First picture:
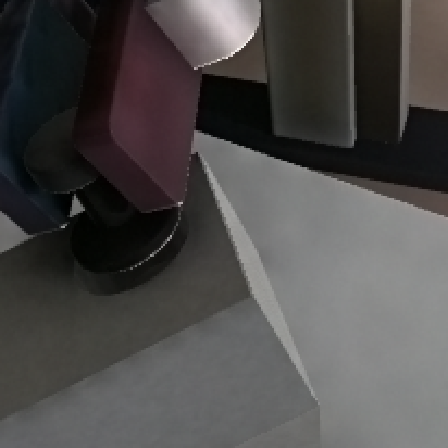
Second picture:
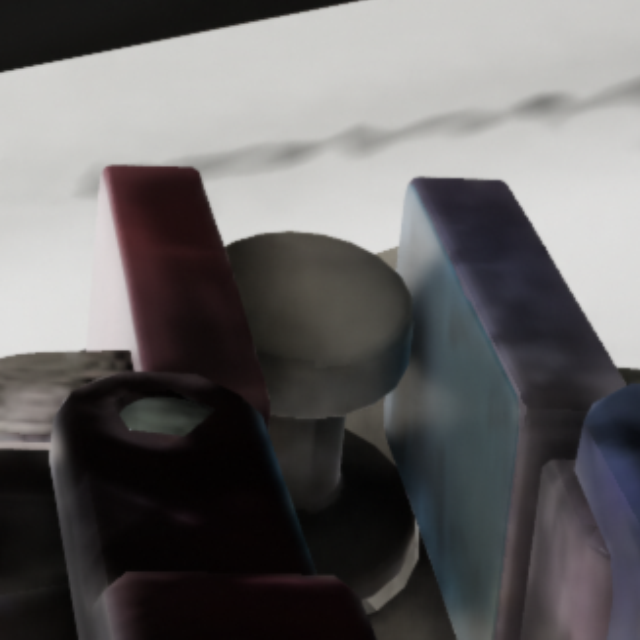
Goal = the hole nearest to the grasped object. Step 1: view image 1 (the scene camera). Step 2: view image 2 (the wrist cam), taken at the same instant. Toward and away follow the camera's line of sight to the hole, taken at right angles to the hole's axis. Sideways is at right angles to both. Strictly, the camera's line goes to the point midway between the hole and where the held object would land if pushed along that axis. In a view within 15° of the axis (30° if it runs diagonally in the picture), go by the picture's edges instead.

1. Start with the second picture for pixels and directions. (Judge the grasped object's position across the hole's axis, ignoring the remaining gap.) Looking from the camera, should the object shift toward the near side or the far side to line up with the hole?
Far side
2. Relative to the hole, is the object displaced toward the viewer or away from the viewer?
Toward the viewer
